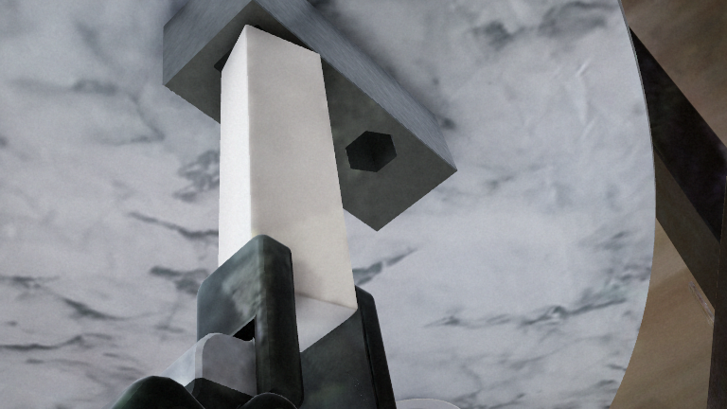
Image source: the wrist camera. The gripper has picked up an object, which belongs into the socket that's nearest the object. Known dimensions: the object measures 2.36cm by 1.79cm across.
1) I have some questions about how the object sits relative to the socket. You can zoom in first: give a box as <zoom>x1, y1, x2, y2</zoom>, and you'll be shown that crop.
<zoom>60, 0, 460, 400</zoom>
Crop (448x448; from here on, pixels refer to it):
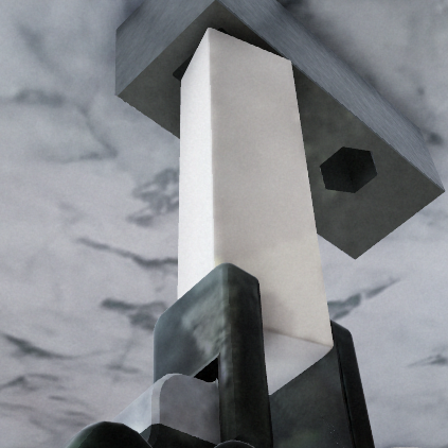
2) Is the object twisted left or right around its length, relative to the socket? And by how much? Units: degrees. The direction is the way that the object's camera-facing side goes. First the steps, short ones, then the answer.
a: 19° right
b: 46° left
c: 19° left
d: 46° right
Across its leading end, its midline runs from (193, 53) to (276, 86)
Matched to the socket, that would run from (202, 42) to (268, 96)
So it's rolled about 19° left
Final answer: c
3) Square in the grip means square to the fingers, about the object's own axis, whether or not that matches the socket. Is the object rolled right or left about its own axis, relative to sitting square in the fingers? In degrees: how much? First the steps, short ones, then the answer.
Across its leading end, its midline runs from (193, 53) to (276, 86)
Square in the fingers, that would run from (200, 44) to (269, 95)
So it's rolled about 16° left
Final answer: Left, 16°
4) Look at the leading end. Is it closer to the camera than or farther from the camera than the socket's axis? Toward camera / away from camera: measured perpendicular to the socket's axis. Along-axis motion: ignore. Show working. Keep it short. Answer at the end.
Leading end at (236, 70), socket at (230, 78)
Gap along the axis ≈ 2.5 mm
Pushed straight in, it lands at (235, 65)
Its miss has a component of 12.0 px closer to the camera
Scale that way ≈ 3.27 px/mm
Offset = 12.0 / 3.27 = 3.7 mm
Final answer: Closer
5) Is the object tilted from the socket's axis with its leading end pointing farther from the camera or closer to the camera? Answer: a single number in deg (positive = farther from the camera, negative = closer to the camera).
0
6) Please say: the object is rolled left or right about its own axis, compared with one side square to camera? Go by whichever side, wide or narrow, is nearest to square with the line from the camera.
Right
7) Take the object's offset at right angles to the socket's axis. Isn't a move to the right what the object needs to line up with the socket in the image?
No
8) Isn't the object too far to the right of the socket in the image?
Yes
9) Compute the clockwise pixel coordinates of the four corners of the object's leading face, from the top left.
(208, 25), (292, 60), (261, 112), (179, 80)
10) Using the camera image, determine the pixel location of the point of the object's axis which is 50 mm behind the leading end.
(244, 197)
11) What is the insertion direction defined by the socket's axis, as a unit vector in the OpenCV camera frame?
[-0.18, -0.68, 0.72]
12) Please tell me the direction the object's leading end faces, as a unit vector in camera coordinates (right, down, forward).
[-0.12, -0.68, 0.72]
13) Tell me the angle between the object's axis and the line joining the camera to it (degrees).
33°
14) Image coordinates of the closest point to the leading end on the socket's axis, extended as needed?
(231, 83)
